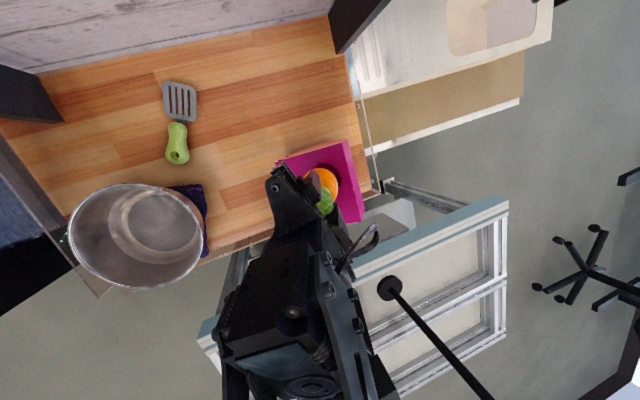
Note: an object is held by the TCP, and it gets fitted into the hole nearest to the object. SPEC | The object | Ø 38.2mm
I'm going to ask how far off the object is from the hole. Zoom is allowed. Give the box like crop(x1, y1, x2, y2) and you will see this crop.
crop(280, 120, 380, 220)
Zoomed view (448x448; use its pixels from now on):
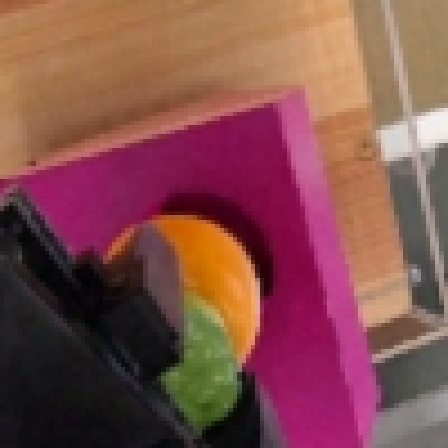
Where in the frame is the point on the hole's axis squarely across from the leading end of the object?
x=181, y=286
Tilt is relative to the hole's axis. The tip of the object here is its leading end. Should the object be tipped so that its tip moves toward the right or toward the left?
Its tip should move toward the right.
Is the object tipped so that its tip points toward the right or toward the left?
Its tip points toward the left.
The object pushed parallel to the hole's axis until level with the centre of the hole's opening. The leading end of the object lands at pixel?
x=195, y=270
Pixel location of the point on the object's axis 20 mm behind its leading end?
x=174, y=327
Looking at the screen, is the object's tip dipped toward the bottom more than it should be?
No
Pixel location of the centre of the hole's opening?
x=197, y=269
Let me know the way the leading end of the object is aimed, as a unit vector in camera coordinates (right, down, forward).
[0.05, -0.50, 0.86]
